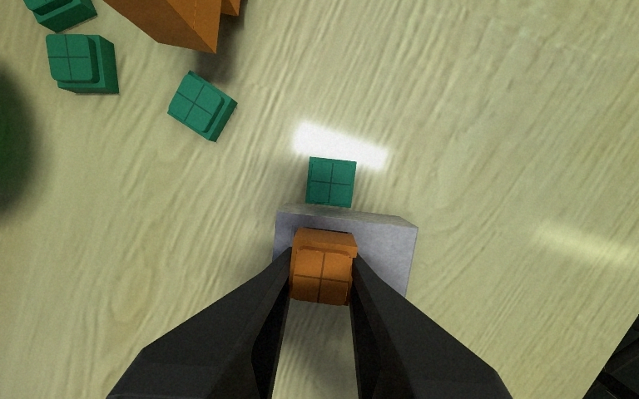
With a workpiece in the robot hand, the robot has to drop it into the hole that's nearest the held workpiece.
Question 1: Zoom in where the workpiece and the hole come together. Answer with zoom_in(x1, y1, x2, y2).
zoom_in(250, 150, 400, 300)
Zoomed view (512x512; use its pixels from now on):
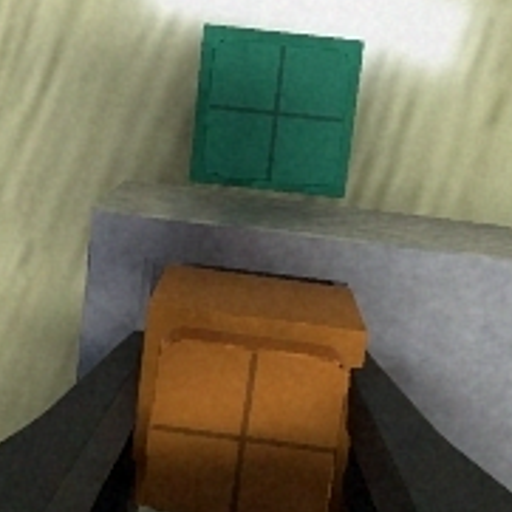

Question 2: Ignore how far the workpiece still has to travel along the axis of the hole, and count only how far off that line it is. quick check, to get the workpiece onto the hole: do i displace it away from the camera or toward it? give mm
away from the camera, 2 mm

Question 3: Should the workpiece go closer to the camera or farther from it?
Farther

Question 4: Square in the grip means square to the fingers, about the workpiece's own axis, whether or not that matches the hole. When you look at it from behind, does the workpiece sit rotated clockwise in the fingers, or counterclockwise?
clockwise

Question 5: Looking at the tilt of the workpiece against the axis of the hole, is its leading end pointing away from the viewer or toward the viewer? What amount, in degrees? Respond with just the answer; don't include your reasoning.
toward, 2°

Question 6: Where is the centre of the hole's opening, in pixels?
[233, 367]

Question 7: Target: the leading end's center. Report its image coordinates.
[246, 363]

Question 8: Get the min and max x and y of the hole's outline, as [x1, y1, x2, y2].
[124, 257, 348, 473]

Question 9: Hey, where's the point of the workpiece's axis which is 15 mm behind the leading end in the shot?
[244, 406]

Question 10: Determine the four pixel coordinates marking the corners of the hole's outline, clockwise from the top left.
[144, 257], [348, 282], [320, 473], [124, 449]

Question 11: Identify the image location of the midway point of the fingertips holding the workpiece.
[244, 363]

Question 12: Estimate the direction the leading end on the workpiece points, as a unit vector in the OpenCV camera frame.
[0.03, -0.16, 0.99]

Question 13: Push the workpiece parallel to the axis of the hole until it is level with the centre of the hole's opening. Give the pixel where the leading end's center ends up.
[246, 359]

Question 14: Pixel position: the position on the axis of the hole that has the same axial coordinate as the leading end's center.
[233, 371]

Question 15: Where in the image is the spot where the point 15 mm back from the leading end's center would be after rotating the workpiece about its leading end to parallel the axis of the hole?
[245, 404]
